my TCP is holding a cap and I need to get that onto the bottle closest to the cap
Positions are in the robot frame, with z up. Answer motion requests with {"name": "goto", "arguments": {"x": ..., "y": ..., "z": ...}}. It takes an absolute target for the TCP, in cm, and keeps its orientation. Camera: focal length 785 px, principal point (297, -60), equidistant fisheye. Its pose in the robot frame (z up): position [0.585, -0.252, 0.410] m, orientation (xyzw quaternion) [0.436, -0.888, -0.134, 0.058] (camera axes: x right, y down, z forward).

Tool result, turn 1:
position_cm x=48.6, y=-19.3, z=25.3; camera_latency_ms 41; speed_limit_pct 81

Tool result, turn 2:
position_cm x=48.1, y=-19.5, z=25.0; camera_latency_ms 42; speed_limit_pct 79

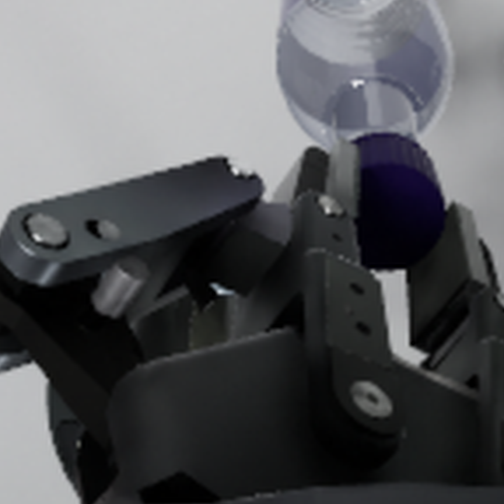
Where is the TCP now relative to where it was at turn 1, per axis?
x=-0.5, y=-0.2, z=-0.3

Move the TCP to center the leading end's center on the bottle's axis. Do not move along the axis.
{"name": "goto", "arguments": {"x": 48.0, "y": -19.5, "z": 25.0}}

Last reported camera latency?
42 ms
